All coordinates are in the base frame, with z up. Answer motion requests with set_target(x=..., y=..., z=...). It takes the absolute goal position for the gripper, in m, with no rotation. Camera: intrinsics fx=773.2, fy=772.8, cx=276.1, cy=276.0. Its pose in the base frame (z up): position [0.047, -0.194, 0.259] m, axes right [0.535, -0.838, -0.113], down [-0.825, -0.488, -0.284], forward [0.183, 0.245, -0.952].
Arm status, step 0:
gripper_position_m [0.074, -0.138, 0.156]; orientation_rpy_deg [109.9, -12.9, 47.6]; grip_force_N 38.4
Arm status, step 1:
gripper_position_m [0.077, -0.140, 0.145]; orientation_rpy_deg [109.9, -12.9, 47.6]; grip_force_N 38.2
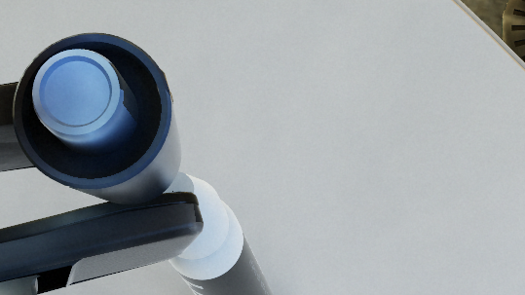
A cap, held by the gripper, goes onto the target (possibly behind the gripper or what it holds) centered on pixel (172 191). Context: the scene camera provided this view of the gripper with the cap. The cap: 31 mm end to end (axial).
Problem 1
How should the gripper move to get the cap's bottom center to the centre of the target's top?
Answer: set_target(x=0.081, y=-0.137, z=0.119)

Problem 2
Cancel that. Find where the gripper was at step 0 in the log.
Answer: [0.074, -0.138, 0.156]

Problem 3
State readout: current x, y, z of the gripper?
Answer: [0.077, -0.140, 0.145]
